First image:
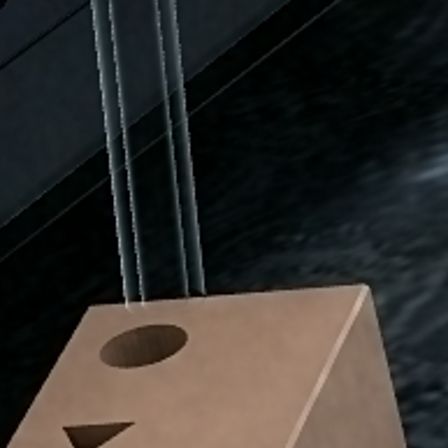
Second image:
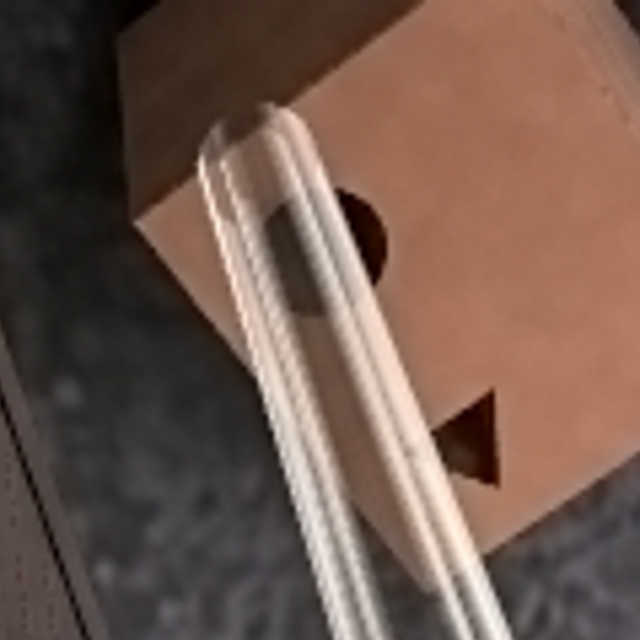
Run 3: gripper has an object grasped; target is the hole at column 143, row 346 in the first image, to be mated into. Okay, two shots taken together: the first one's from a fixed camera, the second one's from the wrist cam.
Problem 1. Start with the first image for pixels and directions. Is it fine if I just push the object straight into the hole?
No. Tilt the object's rear end 7° left and 2° toward the camera, pivoting on its leading end. Shift the object 0.41 cm left and 0.91 cm toward the camera. Then push it straight in.
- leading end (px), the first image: (165, 302)
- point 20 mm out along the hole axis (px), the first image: (107, 203)
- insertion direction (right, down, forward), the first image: [0.22, 0.88, 0.43]
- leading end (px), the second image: (257, 165)
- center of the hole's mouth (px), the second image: (320, 253)
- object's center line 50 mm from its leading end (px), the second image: (322, 353)
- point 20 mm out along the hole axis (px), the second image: (338, 356)
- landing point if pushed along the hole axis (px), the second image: (257, 161)
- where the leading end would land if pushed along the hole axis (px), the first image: (167, 307)

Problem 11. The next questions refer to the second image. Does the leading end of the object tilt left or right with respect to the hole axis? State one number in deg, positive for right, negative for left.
-3

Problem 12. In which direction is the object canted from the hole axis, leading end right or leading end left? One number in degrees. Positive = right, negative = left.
-3
